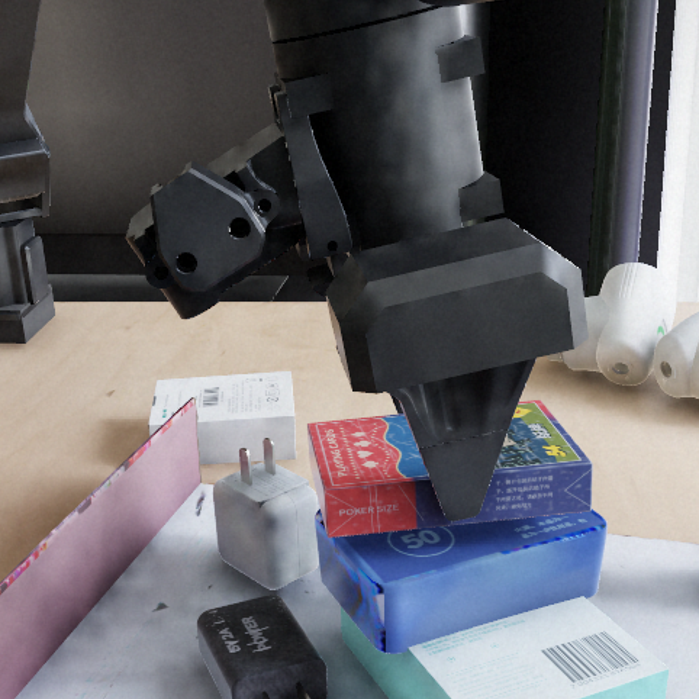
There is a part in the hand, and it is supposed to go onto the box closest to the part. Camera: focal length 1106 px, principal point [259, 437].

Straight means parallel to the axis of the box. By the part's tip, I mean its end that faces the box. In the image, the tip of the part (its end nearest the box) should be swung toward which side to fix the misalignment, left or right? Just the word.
left
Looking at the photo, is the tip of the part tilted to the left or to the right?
To the right.
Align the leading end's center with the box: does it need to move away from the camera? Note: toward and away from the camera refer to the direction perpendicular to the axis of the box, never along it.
no
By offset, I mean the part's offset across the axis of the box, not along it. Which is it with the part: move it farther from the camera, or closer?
Move it closer to the camera, 5 mm.
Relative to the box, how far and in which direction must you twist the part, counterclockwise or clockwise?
Twist it 17° counterclockwise.
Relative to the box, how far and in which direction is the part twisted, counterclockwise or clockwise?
It's twisted 17° clockwise.
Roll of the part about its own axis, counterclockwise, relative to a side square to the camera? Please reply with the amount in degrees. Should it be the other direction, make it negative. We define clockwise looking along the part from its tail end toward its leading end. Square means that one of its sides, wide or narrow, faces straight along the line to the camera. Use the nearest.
11
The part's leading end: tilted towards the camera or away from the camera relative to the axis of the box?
towards
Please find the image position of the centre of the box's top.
[457, 515]
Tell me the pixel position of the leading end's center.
[441, 488]
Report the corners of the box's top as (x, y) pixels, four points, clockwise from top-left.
[307, 507], [521, 455], [618, 523], [379, 588]
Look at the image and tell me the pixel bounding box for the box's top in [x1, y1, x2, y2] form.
[307, 455, 618, 588]
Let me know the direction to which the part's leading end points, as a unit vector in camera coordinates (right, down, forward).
[0.08, 0.92, 0.38]
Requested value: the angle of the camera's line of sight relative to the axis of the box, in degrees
60 deg
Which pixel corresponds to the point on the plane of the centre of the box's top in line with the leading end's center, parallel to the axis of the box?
[441, 508]
